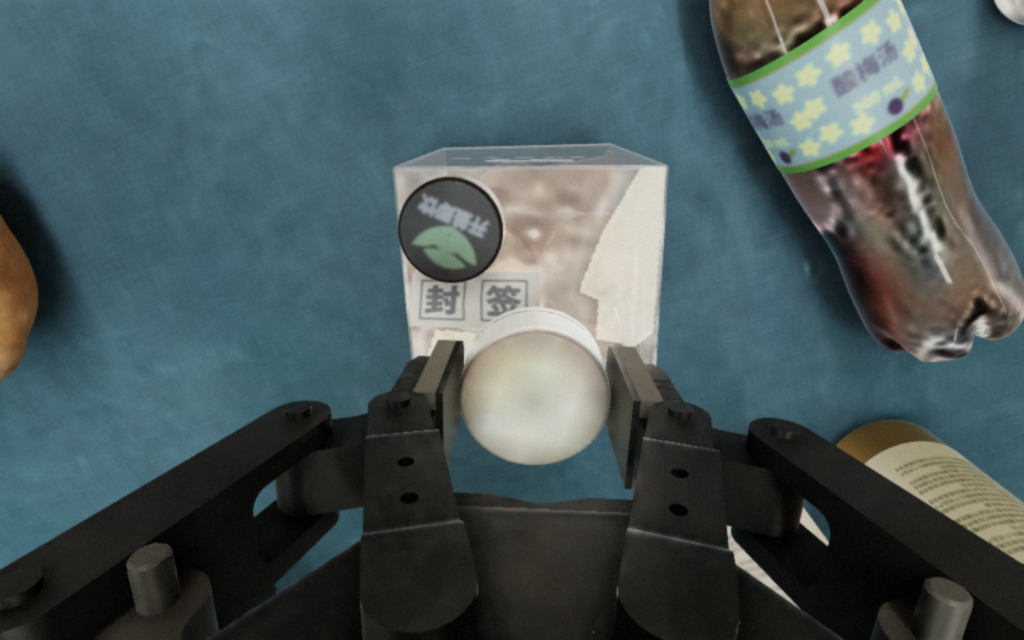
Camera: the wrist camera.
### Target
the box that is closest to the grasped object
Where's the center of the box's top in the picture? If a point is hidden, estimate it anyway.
[532, 299]
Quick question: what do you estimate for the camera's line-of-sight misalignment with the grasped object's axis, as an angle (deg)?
25°
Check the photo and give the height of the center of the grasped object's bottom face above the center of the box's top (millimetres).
18.3 mm
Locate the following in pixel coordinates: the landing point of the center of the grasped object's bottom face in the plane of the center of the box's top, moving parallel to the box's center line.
[532, 347]
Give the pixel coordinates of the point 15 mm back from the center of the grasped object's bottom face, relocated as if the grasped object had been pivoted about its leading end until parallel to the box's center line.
[534, 396]
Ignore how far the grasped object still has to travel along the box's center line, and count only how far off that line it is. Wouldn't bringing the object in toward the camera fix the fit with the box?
Yes
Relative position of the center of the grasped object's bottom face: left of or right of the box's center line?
Left
